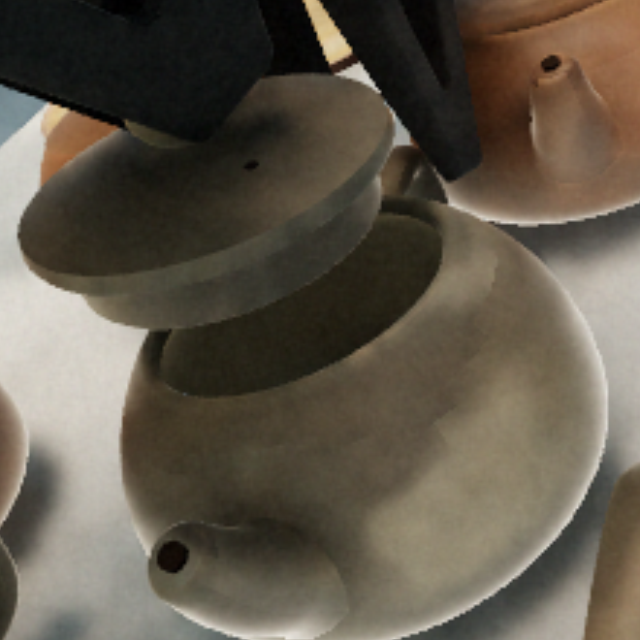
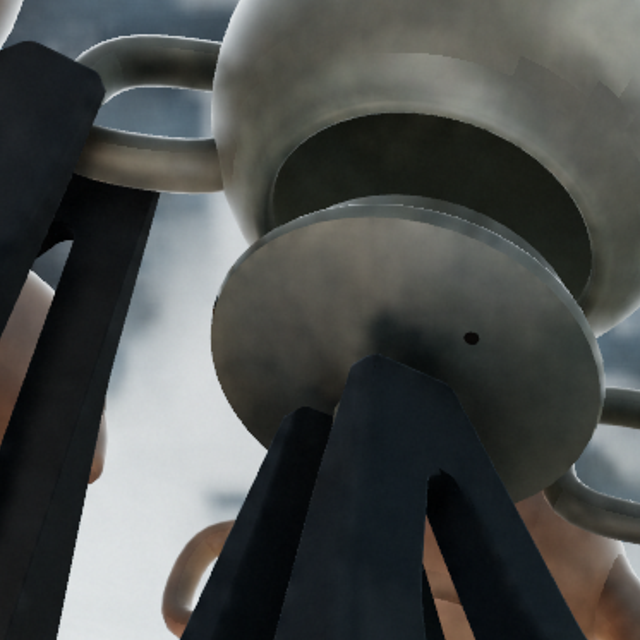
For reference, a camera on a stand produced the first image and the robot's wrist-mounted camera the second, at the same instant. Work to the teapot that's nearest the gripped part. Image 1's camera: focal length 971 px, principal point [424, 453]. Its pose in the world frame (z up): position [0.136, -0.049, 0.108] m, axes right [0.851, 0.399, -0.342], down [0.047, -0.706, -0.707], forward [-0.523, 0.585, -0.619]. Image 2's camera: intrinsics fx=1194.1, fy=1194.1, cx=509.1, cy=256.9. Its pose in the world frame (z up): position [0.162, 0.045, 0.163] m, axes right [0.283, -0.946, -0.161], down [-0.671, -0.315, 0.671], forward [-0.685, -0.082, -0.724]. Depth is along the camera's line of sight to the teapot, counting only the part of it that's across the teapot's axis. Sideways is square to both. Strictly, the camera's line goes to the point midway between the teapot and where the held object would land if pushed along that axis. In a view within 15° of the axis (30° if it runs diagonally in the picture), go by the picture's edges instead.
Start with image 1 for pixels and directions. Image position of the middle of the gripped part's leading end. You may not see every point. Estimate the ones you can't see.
[232, 234]
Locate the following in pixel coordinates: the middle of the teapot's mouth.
[295, 290]
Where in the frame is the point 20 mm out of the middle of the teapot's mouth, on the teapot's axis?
[231, 167]
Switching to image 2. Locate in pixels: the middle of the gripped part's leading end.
[420, 326]
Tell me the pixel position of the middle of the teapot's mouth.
[427, 246]
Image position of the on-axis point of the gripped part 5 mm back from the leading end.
[412, 350]
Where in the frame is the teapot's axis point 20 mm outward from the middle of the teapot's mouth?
[394, 351]
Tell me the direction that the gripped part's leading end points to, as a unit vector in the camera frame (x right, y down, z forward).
[0.15, -0.59, 0.79]
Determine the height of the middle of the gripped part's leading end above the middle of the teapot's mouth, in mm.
11.4
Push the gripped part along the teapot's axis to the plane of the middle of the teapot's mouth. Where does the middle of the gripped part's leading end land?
[437, 269]
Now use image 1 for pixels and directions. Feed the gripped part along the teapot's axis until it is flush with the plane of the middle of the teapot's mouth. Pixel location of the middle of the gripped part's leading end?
[268, 301]
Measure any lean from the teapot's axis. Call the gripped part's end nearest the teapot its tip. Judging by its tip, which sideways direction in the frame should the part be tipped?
Right
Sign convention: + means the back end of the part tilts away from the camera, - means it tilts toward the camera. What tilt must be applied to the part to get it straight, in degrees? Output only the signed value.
+4
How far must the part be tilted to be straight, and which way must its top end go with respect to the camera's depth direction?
4 degrees, top end away from the camera
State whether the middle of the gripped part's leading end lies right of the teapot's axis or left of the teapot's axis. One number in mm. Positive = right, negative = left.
-4.2
